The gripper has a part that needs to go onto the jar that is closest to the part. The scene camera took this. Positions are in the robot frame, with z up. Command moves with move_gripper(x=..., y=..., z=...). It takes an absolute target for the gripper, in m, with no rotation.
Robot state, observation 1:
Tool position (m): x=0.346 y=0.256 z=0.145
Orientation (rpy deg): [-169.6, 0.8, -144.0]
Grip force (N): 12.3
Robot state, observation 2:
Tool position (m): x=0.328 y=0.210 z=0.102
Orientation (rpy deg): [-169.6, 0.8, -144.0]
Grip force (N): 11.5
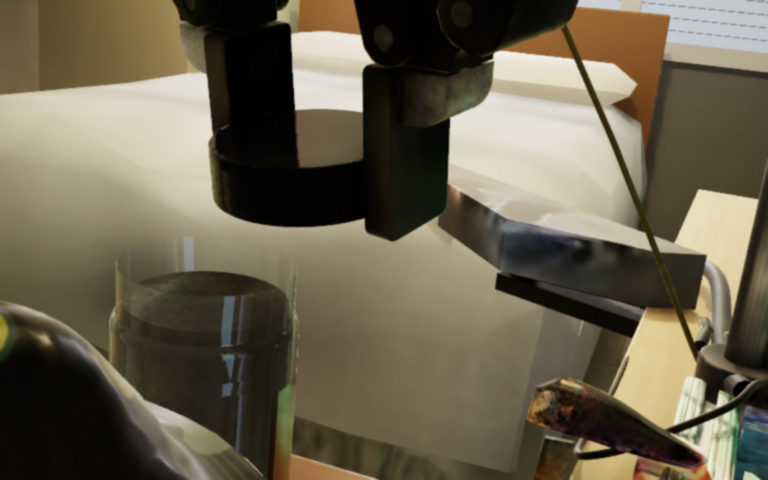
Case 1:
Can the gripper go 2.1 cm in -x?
move_gripper(x=0.307, y=0.210, z=0.102)
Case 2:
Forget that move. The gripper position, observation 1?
x=0.346 y=0.256 z=0.145
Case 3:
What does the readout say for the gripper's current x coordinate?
0.328 m
